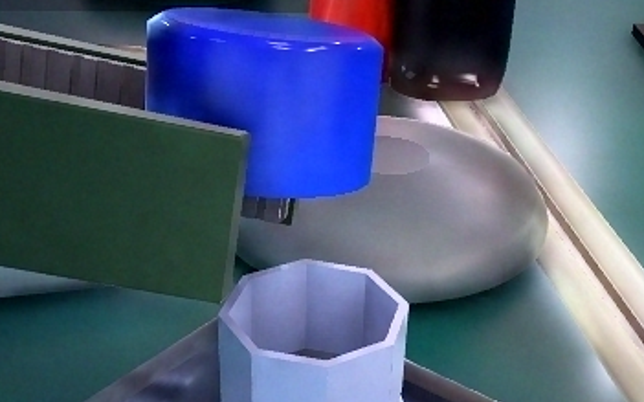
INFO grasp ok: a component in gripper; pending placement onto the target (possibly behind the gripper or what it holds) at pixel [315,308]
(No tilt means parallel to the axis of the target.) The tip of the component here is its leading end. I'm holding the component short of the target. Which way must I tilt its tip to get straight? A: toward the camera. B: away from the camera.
B
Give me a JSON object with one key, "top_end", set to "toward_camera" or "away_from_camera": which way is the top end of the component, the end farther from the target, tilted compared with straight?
{"top_end": "away_from_camera"}
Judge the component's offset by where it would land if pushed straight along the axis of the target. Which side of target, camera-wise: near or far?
Far.
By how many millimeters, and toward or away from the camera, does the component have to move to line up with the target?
15 mm toward the camera.
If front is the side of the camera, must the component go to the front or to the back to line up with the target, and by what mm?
To the front, 15 mm.
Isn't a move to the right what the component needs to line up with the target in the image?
Yes
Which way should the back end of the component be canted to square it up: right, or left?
It should be canted left.
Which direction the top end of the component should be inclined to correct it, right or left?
It should be inclined to the left.
